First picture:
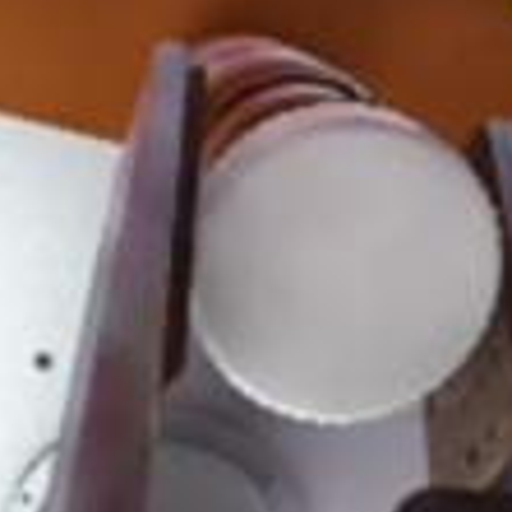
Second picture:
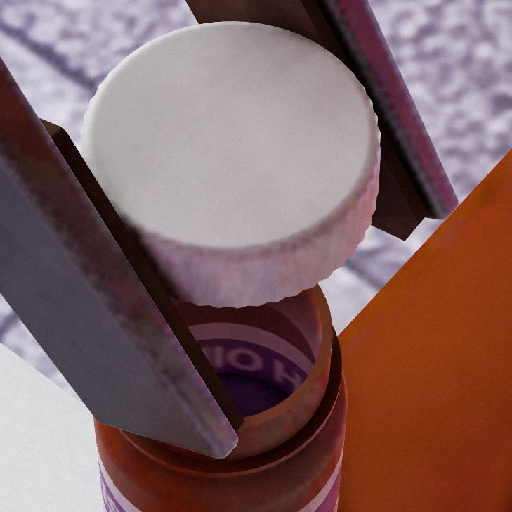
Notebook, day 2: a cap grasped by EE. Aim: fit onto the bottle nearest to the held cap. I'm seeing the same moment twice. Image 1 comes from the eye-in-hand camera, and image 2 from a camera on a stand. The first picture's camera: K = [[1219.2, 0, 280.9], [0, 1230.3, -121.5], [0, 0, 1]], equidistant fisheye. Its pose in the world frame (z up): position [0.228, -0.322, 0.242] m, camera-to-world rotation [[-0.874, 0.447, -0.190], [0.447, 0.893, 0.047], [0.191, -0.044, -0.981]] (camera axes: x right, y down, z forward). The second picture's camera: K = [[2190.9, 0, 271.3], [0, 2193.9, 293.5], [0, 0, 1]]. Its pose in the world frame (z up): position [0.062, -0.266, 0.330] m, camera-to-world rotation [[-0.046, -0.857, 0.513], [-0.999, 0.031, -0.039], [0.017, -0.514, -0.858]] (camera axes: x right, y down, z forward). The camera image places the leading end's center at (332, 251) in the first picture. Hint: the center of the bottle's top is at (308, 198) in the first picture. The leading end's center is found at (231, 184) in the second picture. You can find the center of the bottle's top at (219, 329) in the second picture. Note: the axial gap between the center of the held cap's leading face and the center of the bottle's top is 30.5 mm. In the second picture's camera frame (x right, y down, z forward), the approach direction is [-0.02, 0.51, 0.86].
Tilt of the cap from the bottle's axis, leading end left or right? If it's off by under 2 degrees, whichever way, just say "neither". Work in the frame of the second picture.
neither
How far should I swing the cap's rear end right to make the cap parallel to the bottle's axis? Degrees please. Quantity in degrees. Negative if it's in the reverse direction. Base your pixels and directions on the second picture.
1
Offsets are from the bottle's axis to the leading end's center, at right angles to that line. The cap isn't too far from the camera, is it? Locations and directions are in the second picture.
Yes, it is.
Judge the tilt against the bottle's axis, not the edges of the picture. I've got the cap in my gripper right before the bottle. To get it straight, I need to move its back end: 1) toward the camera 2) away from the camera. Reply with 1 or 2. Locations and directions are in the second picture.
1
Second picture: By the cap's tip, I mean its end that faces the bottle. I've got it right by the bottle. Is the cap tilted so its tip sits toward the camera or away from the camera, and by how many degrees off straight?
Tip toward the camera, 2°
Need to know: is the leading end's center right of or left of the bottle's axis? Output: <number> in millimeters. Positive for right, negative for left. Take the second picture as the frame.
1.6
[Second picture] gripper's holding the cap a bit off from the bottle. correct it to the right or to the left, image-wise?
to the left
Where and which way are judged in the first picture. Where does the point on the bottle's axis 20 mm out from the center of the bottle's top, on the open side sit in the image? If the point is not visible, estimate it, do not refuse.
(341, 230)
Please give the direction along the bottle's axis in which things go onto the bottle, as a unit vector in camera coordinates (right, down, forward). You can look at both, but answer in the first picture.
[-0.19, 0.04, 0.98]
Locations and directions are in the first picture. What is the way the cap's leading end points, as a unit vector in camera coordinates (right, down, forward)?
[-0.17, 0.01, 0.99]
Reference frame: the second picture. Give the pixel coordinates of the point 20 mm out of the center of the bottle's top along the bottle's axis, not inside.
(219, 251)
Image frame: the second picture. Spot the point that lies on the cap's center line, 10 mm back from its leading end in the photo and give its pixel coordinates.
(230, 136)
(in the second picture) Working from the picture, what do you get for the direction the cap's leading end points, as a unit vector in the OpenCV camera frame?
[0.00, 0.54, 0.84]
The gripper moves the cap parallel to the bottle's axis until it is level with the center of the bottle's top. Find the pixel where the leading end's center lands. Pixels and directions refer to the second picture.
(231, 308)
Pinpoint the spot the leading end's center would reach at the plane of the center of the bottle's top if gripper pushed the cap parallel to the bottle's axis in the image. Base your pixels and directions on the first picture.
(283, 199)
